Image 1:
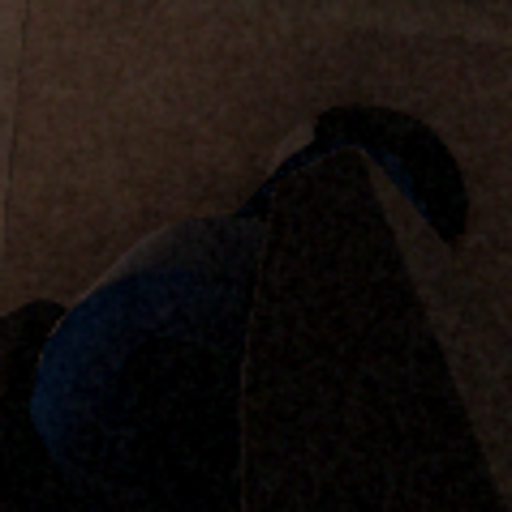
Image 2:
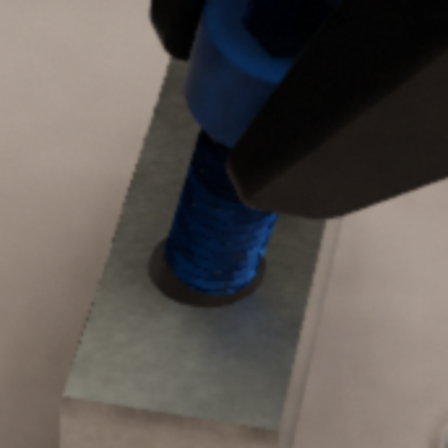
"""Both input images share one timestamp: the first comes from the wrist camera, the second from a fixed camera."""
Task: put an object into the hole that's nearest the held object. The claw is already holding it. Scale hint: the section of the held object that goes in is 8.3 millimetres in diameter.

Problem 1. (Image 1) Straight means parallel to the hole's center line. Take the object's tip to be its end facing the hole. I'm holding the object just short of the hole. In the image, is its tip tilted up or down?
Up
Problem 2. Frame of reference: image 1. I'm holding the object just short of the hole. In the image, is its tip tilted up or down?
Up
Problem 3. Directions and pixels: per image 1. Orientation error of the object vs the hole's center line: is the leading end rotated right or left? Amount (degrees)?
7 degrees right
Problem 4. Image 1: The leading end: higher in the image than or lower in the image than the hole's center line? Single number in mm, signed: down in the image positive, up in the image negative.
+0.3
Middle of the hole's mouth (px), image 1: (364, 205)
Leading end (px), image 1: (348, 215)
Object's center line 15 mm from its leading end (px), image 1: (264, 314)
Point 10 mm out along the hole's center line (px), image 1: (337, 237)
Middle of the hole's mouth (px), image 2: (206, 266)
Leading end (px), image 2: (210, 259)
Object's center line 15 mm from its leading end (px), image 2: (250, 142)
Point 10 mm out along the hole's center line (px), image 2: (214, 179)
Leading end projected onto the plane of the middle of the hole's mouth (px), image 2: (209, 271)
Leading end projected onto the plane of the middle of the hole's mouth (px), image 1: (352, 211)
